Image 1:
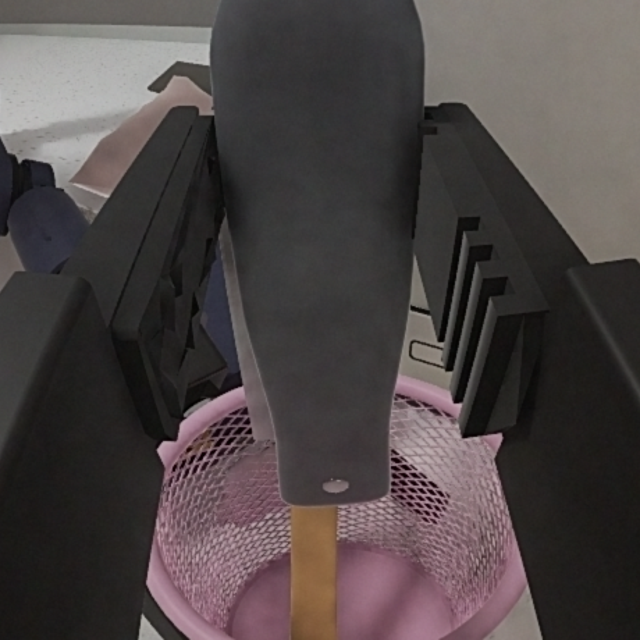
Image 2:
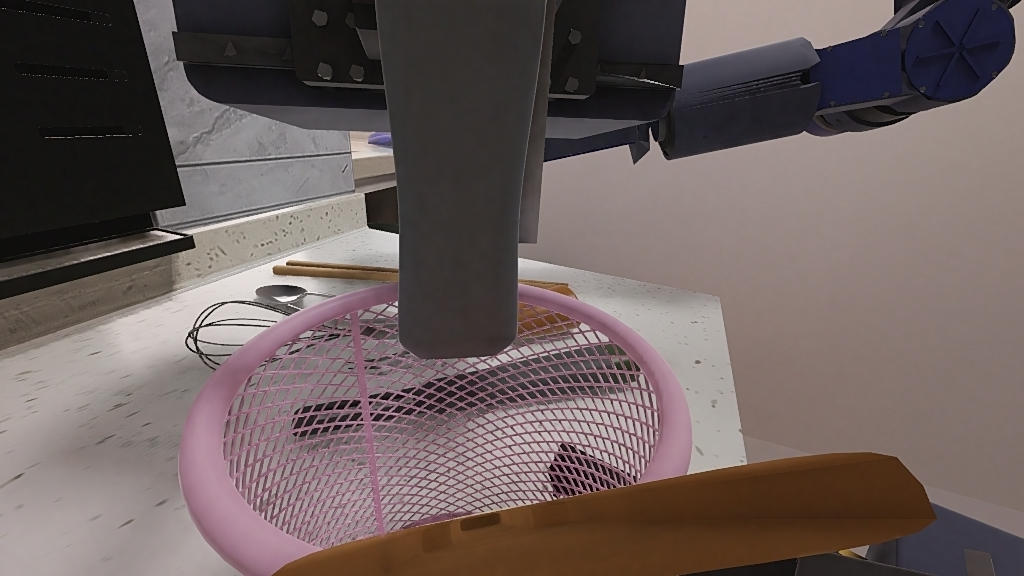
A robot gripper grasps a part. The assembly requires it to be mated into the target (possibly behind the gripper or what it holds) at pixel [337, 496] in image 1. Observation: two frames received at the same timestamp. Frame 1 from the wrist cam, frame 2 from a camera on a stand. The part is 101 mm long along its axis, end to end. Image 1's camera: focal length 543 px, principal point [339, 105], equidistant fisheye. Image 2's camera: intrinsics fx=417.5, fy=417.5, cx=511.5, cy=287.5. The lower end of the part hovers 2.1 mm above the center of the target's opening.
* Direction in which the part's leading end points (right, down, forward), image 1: [0.02, 0.95, 0.31]
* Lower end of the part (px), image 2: [457, 349]
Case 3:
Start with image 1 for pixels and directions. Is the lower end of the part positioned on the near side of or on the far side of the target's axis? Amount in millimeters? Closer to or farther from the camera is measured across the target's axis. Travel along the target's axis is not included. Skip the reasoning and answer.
Near side, 0.5 mm
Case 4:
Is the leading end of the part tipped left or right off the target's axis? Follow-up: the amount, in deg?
Right, 0.6°
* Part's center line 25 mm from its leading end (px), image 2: [459, 220]
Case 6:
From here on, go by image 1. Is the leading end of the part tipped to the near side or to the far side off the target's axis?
Far side
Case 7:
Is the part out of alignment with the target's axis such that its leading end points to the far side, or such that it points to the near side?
Far side
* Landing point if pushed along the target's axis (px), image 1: [335, 498]
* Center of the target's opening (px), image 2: [455, 360]
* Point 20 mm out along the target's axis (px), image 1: [335, 439]
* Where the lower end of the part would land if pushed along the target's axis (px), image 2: [457, 358]
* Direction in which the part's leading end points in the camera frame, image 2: [-0.06, 0.93, 0.35]
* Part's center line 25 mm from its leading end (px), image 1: [331, 422]
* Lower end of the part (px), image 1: [335, 492]
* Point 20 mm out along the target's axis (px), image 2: [455, 262]
